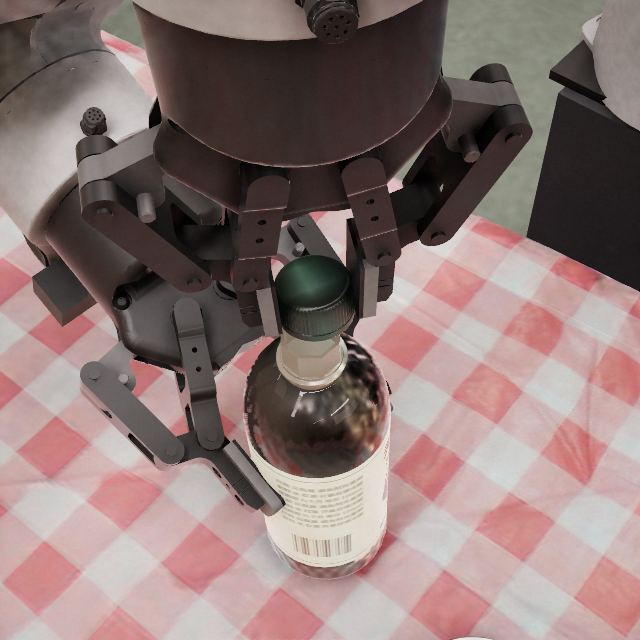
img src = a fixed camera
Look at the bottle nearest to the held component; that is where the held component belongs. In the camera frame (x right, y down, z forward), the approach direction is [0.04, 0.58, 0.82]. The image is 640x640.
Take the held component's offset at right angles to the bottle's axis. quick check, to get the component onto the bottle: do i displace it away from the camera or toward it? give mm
toward the camera, 4.5 mm

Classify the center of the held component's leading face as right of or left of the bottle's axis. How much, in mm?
3.0 mm right

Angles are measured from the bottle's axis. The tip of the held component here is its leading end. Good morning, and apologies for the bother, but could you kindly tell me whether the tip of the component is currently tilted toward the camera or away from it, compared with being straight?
Toward

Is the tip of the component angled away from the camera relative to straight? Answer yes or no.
no

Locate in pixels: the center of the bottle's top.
x=310, y=333

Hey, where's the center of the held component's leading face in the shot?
x=316, y=311

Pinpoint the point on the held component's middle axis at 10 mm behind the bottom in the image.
x=314, y=294

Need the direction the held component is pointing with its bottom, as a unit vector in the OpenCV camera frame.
[0.07, 0.64, 0.77]

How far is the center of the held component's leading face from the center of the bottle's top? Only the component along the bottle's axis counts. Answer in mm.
8.0 mm

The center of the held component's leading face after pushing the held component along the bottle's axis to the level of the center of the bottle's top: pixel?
x=317, y=323

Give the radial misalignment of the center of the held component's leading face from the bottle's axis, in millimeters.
5.4
